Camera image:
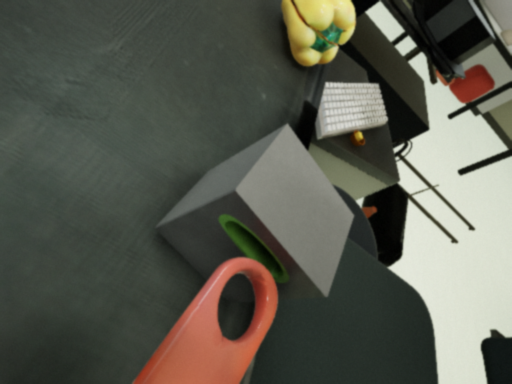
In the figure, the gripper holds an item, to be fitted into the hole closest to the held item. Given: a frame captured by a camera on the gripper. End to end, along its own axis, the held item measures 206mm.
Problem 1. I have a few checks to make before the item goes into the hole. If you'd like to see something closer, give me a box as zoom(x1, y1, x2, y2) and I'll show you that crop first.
zoom(150, 84, 450, 384)
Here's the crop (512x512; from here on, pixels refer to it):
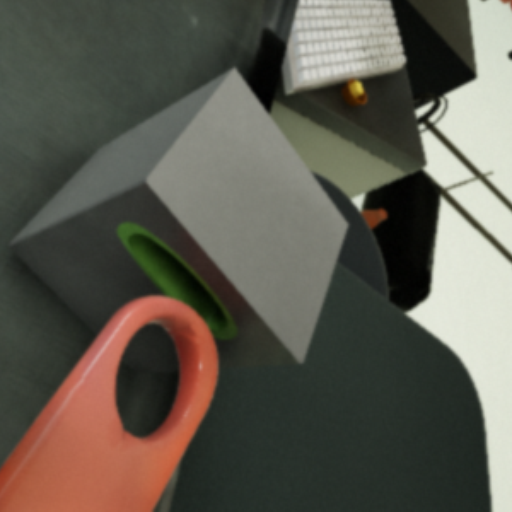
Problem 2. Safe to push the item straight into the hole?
Not yet. Shift the item 5 mm to the left and 2 mm nearer to the camera. Then slide it straight in.
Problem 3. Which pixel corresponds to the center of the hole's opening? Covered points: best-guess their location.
(179, 283)
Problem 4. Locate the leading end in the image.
(190, 315)
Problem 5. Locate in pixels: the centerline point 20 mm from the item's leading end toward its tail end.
(135, 410)
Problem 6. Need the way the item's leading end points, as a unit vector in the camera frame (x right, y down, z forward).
[0.45, -0.59, 0.67]
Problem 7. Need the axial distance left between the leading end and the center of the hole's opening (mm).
3
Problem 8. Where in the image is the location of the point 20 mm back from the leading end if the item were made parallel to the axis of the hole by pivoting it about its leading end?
(137, 412)
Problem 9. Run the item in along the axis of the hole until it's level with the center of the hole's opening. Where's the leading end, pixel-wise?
(197, 301)
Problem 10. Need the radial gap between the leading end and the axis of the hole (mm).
5
